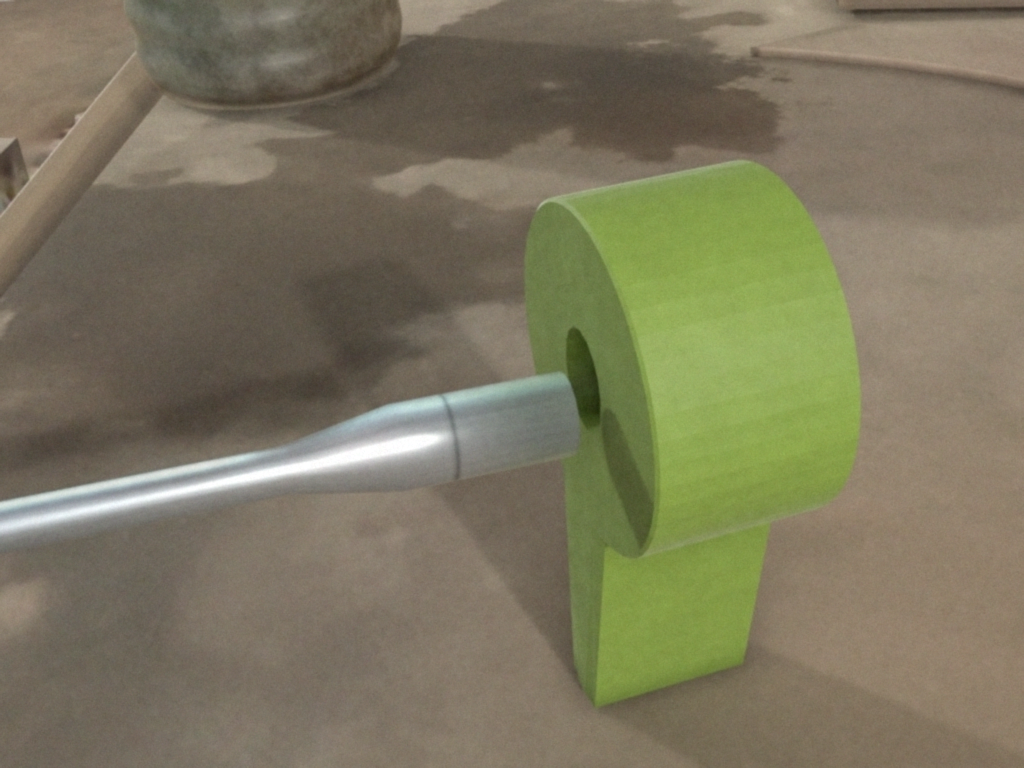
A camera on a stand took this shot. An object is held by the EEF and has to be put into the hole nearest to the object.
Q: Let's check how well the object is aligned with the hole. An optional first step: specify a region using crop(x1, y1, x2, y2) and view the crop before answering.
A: crop(350, 240, 740, 630)
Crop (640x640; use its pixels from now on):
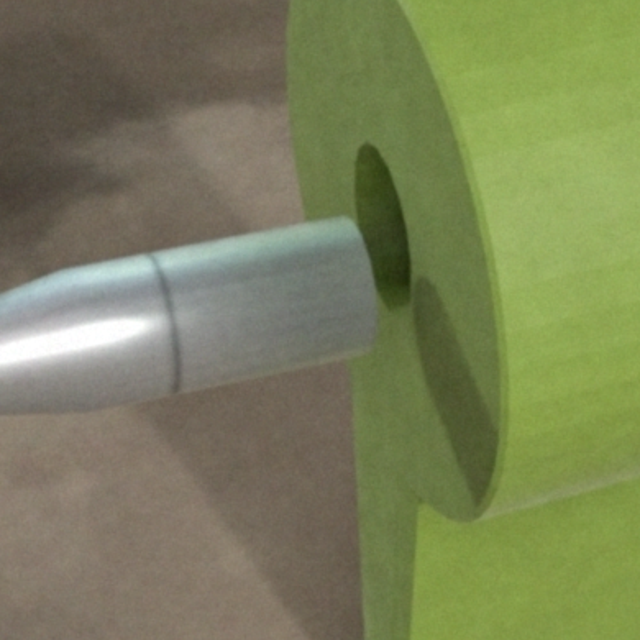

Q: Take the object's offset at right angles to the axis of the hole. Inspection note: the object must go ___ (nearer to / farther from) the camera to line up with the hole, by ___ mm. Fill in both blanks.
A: Farther from, 4.8 mm

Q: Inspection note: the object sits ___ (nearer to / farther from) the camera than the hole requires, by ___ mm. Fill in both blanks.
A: Nearer to, 4.8 mm

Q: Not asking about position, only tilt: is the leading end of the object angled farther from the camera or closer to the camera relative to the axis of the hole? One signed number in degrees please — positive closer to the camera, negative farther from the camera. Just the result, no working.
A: -0.5

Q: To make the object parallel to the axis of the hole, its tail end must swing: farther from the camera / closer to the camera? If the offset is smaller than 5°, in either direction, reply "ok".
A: ok

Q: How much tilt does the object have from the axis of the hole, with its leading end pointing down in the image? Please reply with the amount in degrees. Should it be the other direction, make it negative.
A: 0.9

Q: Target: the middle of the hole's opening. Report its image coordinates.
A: x=382, y=230

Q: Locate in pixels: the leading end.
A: x=356, y=284

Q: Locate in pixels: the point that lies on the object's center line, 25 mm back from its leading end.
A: x=122, y=337

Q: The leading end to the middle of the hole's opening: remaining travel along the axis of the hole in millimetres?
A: 5.4 mm

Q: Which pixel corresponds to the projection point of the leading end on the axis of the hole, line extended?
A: x=334, y=241

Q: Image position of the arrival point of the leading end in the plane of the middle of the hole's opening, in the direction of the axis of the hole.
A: x=405, y=272
